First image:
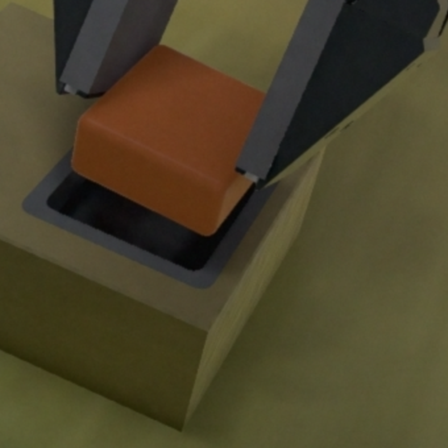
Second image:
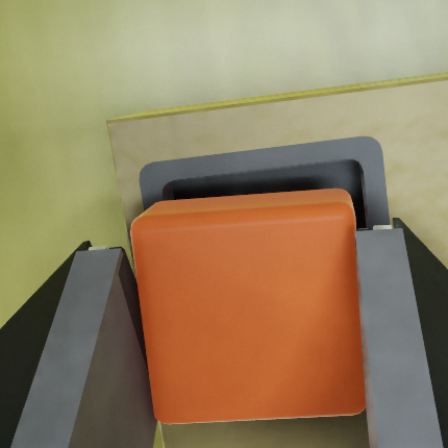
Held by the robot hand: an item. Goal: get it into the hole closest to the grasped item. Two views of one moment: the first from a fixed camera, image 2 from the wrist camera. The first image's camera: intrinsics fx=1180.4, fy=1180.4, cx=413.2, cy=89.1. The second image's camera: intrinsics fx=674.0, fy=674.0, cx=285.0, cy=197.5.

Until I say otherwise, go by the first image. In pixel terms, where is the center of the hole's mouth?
[159, 187]
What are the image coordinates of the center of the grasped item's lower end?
[176, 162]
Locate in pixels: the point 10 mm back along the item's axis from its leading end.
[185, 126]
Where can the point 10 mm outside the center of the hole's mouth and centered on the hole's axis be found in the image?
[167, 152]
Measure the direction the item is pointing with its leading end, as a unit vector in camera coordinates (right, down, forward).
[-0.29, 0.75, 0.59]
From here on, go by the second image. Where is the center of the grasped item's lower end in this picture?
[258, 288]
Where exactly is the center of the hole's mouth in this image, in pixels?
[273, 267]
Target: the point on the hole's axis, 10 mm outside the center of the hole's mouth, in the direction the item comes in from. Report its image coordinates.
[269, 285]
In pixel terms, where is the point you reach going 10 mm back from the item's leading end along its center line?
[252, 310]
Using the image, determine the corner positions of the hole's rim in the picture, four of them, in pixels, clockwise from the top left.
[159, 181], [361, 157], [382, 350], [190, 370]
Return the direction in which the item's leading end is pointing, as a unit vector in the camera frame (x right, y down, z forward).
[0.05, -0.18, 0.98]
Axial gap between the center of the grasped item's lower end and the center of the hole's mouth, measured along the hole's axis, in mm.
7 mm
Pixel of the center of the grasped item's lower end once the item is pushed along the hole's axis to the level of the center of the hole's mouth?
[262, 274]
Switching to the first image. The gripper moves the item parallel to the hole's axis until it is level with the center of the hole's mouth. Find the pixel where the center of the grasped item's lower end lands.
[171, 188]
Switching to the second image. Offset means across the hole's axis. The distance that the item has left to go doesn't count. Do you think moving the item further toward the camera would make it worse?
No
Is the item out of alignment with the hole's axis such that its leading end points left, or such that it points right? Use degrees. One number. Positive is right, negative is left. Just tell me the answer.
+1
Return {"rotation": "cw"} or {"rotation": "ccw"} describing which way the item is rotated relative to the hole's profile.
{"rotation": "cw"}
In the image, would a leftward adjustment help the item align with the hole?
No
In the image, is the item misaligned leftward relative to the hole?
Yes
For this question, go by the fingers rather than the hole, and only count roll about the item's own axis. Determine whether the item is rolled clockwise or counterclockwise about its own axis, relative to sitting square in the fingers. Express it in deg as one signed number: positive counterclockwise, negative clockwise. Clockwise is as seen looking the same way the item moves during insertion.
0
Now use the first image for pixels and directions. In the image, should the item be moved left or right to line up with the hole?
Left
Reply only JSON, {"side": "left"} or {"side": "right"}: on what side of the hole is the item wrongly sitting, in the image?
{"side": "right"}
